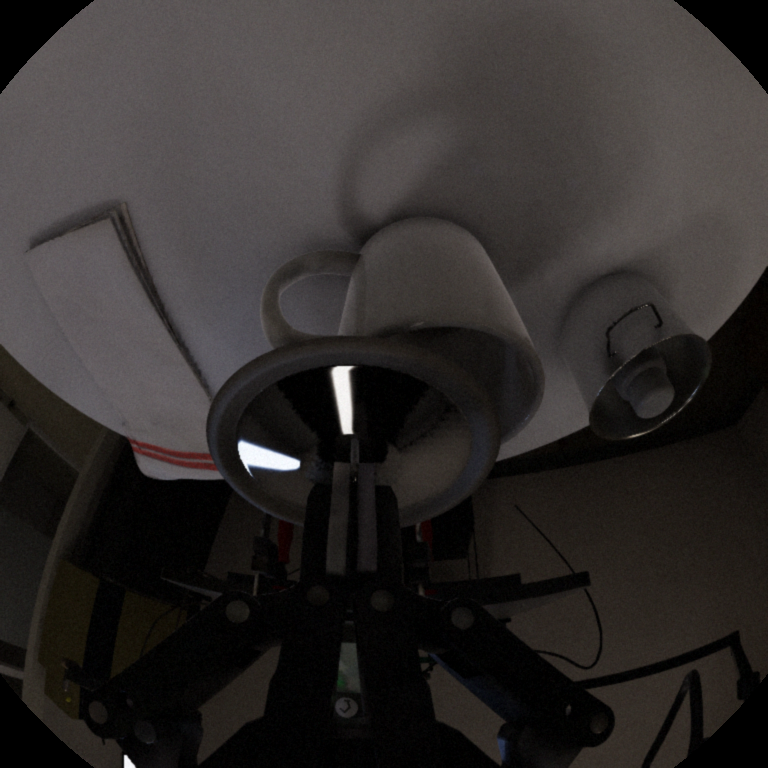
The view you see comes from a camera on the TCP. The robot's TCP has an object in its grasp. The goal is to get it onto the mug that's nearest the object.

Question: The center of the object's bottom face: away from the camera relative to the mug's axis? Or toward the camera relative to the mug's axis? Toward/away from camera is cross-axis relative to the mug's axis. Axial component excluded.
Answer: away

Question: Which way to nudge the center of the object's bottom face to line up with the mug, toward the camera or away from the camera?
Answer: toward

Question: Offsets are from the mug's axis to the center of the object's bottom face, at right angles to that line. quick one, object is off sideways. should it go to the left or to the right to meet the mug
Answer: to the right

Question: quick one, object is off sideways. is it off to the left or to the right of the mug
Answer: to the left

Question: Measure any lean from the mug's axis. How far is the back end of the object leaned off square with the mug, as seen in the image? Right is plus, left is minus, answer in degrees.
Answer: 5°

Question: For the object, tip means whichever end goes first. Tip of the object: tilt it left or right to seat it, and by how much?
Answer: Right by 5°

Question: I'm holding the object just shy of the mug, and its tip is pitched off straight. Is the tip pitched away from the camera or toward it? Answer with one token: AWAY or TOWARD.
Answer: AWAY
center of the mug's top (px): [438, 409]
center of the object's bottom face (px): [353, 460]
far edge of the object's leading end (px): [363, 519]
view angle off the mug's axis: 51°
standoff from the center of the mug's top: 20.6 mm
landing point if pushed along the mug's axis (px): [357, 413]
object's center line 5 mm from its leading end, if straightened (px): [352, 473]
